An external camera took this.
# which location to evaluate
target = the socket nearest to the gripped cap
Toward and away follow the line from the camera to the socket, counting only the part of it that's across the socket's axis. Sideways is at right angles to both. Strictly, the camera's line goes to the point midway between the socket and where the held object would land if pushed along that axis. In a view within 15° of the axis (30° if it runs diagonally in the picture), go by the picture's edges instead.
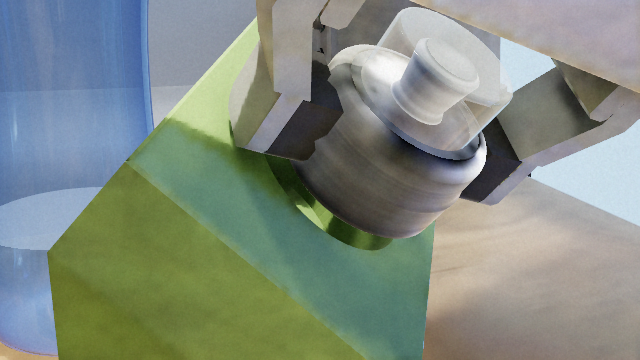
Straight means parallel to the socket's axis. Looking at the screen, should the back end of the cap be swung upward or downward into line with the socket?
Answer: downward
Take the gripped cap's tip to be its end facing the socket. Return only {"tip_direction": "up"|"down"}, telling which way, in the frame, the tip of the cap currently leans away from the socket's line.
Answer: {"tip_direction": "down"}
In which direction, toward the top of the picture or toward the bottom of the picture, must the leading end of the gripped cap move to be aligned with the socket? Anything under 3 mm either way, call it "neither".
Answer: Up
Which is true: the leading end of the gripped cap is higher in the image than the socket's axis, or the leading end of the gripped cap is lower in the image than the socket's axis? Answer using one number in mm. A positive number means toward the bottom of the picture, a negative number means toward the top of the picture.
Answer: 3.8
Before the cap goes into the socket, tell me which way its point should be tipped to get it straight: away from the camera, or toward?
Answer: Toward
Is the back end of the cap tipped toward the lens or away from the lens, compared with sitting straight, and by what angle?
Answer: Toward the lens, 8°
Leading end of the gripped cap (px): [359, 171]
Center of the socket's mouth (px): [331, 174]
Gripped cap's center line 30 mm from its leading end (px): [435, 77]
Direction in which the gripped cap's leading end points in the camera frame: [-0.49, 0.64, 0.59]
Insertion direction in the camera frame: [-0.65, 0.59, 0.48]
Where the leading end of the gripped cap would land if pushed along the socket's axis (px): [343, 186]
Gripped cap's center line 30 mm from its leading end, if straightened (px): [455, 86]
